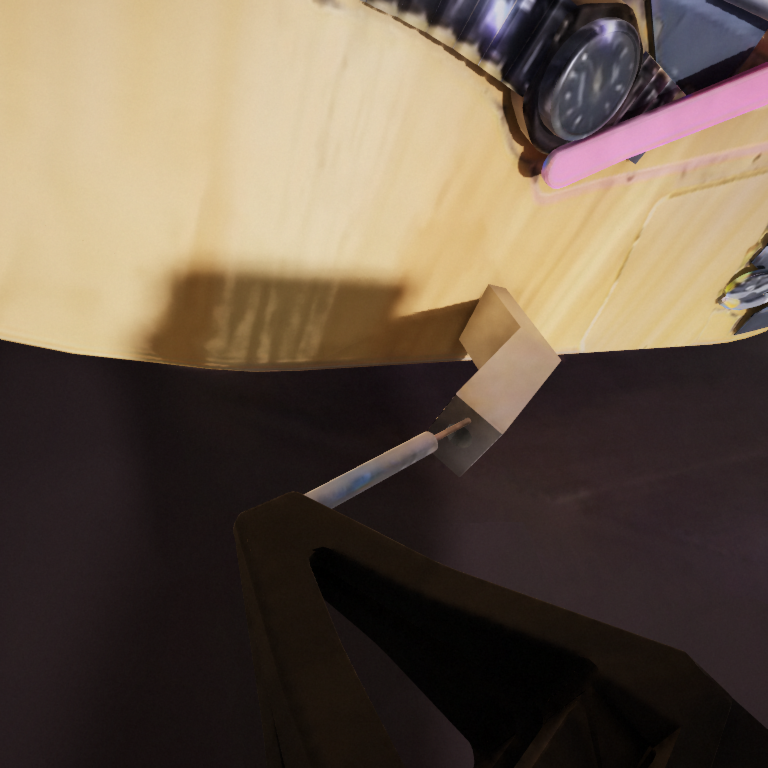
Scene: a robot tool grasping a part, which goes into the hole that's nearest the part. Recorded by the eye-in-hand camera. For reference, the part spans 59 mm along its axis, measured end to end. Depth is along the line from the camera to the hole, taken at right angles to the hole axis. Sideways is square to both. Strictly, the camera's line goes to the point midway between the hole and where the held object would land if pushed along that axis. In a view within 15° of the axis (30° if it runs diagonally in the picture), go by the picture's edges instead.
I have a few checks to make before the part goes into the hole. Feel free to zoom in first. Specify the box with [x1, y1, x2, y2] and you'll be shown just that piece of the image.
[350, 360, 530, 540]
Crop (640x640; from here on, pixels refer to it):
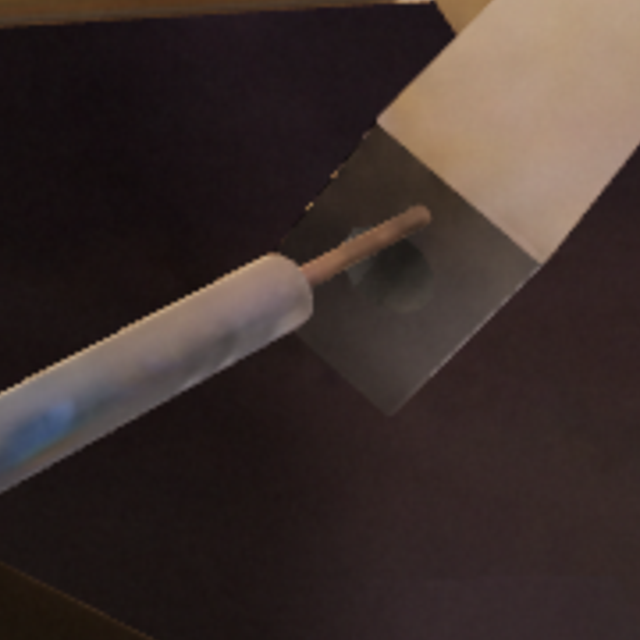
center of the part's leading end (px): (422, 215)
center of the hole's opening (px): (387, 269)
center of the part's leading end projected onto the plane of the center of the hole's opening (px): (431, 204)
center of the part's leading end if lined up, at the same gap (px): (378, 279)
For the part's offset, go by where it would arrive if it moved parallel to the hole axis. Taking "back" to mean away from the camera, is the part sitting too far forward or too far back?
too far forward
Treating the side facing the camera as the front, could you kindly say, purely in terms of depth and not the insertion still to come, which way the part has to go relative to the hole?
Toward the back
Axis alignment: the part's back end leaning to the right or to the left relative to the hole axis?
left
